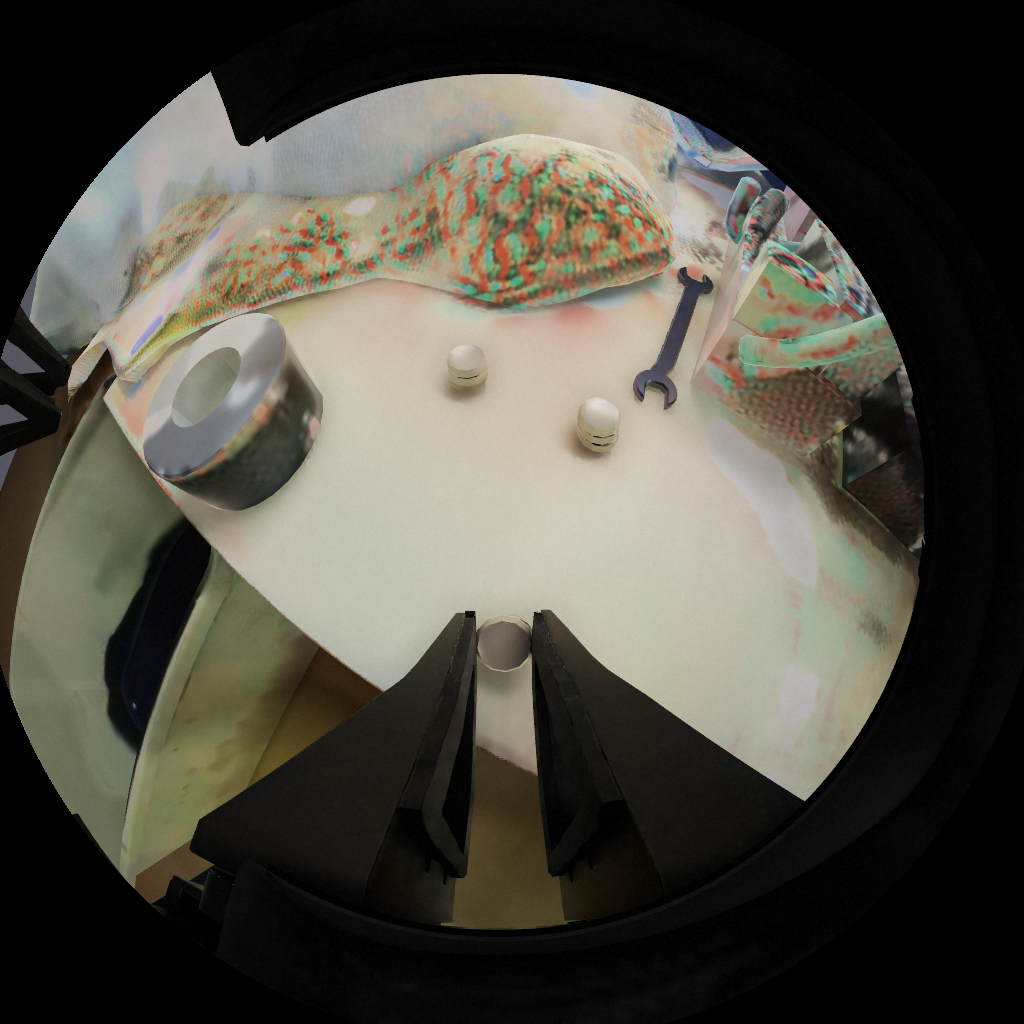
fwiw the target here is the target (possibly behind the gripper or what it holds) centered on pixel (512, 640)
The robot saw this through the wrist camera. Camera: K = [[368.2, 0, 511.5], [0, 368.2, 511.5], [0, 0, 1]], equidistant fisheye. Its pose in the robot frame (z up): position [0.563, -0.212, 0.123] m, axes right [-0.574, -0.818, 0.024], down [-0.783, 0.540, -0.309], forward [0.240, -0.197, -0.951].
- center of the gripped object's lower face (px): (503, 641)
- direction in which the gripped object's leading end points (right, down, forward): [-0.04, 0.05, 1.00]
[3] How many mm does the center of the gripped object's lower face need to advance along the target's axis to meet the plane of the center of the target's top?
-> Can't tell exactly when looking along the axis: about 0 to 13 mm. A look from the side would settle it.
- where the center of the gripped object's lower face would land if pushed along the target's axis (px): (503, 640)
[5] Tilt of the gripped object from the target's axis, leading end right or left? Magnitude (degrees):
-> left, 1°
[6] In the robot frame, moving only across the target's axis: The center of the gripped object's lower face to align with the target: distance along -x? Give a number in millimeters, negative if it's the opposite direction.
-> 1.5
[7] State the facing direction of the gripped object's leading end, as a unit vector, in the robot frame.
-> [0.22, -0.14, -0.96]
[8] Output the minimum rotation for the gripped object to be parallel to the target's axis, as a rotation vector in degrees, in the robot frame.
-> [8, 13, 0]
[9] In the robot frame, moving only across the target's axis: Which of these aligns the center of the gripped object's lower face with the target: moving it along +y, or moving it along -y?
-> -y
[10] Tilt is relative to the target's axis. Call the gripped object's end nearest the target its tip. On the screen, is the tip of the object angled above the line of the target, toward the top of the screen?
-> Yes
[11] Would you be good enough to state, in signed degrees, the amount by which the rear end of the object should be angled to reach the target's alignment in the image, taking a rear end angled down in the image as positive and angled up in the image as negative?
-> -15°
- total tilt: 15°
